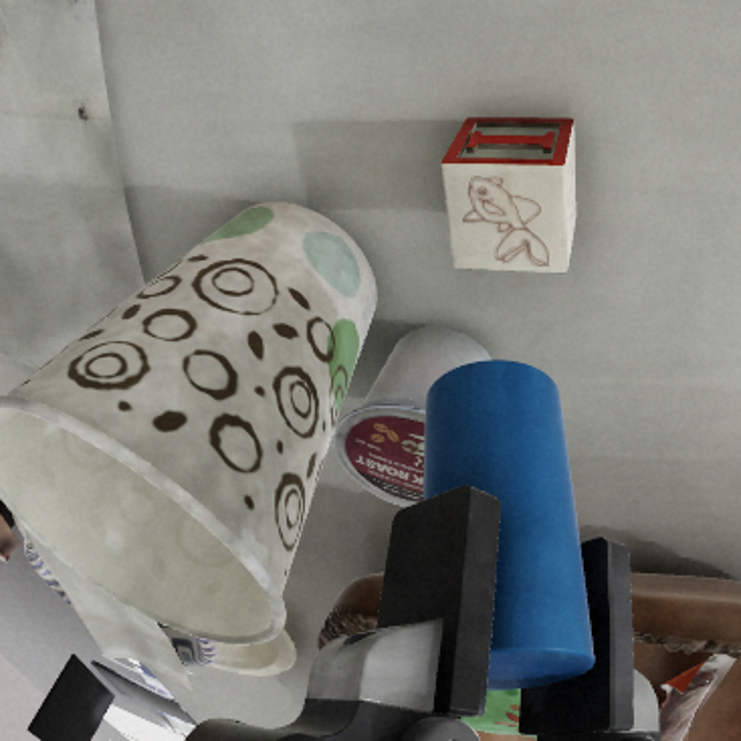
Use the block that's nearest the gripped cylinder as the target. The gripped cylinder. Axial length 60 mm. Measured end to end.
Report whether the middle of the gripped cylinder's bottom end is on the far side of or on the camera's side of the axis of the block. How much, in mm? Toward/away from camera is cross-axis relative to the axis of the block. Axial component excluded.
far side, 21.5 mm
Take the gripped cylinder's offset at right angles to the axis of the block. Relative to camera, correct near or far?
Near
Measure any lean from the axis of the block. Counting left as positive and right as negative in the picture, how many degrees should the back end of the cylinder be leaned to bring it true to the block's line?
14°
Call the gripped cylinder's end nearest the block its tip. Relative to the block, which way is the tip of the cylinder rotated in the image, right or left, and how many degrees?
Left, 14 degrees
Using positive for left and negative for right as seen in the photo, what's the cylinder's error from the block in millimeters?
-8.6 mm
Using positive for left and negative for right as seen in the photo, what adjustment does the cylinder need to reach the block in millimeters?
+8.6 mm
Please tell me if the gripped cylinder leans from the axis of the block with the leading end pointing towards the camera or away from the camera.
towards
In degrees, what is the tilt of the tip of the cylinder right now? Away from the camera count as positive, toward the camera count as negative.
-5°
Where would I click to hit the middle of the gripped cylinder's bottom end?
(492, 401)
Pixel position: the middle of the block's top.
(505, 220)
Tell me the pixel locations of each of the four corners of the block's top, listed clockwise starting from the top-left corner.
(439, 163), (565, 164), (567, 273), (451, 268)
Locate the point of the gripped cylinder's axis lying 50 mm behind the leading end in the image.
(504, 620)
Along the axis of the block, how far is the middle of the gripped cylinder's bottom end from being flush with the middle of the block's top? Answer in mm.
38.8 mm
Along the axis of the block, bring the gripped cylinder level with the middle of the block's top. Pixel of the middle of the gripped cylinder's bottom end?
(519, 296)
